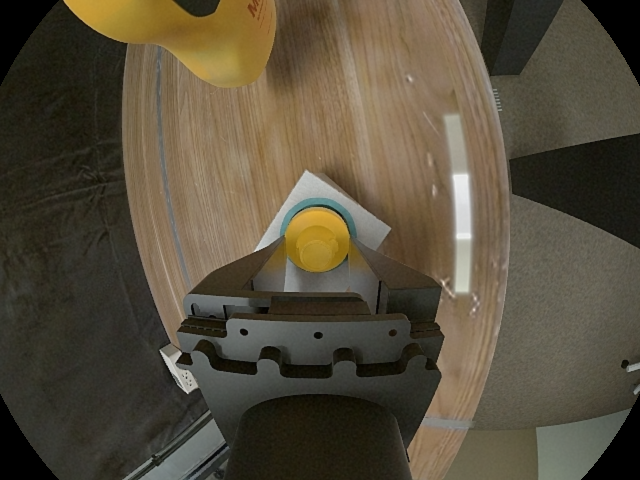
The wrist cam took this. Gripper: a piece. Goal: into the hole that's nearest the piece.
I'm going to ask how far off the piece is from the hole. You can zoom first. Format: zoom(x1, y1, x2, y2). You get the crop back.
zoom(270, 180, 380, 290)
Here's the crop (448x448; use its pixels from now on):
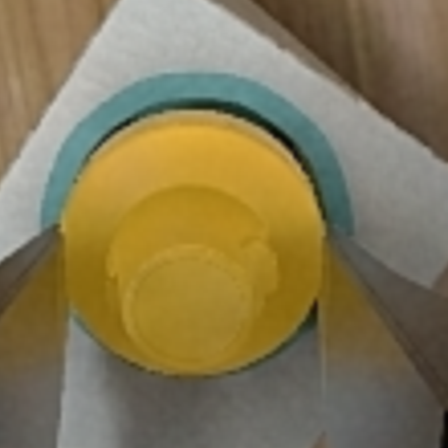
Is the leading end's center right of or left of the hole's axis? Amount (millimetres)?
0.7 mm left
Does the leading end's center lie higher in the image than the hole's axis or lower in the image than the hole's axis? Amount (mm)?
0.4 mm lower
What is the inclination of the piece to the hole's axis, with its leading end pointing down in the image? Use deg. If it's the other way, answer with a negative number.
-8
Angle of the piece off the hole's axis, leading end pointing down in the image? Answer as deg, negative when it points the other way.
-8
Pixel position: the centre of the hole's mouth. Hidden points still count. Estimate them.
(196, 228)
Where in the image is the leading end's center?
(192, 234)
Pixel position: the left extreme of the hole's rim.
(65, 229)
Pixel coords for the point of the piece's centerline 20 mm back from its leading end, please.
(190, 281)
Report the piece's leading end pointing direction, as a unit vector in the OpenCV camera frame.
[0.00, -0.33, 0.94]
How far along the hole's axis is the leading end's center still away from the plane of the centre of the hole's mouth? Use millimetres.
Unclear from nearly end-on: roughly 0 to 14 mm. A side view would settle it.
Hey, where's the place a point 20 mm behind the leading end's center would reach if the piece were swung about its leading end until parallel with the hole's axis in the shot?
(193, 261)
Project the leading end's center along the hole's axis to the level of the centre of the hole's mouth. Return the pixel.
(192, 231)
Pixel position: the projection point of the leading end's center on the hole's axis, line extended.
(196, 232)
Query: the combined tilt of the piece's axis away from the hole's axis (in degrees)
8
